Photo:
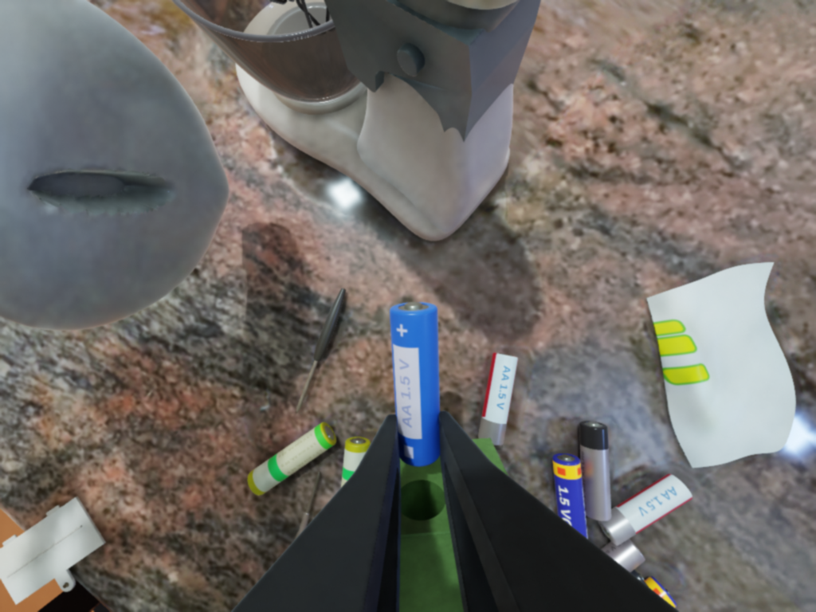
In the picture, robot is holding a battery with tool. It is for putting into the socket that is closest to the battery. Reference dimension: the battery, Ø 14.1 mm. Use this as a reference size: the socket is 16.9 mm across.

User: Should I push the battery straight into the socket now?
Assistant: Yes. It's lined up and straight, so push it straight in.
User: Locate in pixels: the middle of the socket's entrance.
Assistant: [420, 498]
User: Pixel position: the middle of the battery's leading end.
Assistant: [419, 453]
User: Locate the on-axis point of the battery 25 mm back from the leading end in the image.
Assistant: [416, 383]
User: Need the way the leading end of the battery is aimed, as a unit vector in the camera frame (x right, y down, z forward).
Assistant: [0.04, 0.97, 0.23]
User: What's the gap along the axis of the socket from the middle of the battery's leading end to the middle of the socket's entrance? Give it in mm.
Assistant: 18.5 mm
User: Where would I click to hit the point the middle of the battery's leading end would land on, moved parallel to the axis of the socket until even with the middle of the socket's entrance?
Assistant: [421, 499]
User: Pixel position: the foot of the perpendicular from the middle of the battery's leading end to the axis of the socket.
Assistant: [418, 452]
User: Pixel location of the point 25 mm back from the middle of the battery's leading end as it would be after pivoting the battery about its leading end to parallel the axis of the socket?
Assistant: [415, 383]
